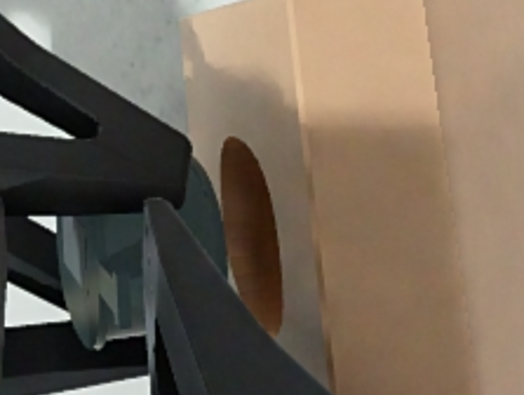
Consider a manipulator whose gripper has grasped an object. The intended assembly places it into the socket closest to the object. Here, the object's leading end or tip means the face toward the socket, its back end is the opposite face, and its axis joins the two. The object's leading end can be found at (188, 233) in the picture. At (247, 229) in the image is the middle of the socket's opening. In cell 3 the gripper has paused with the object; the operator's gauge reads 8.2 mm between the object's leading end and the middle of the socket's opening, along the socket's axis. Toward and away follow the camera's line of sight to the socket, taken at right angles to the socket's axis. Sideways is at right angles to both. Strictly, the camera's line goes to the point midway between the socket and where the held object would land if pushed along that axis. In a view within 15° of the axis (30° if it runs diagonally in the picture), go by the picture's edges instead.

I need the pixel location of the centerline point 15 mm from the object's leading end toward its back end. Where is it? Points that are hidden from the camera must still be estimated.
(104, 242)

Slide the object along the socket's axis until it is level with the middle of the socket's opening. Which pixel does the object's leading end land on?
(235, 230)

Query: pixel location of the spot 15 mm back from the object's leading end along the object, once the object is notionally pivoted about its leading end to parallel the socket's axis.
(102, 240)

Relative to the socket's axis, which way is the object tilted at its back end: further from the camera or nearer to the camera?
Nearer

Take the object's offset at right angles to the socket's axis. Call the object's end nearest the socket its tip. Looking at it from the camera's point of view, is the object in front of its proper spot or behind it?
behind

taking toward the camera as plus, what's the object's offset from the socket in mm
-8 mm

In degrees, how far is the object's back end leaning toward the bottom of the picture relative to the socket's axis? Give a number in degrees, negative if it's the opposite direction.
1
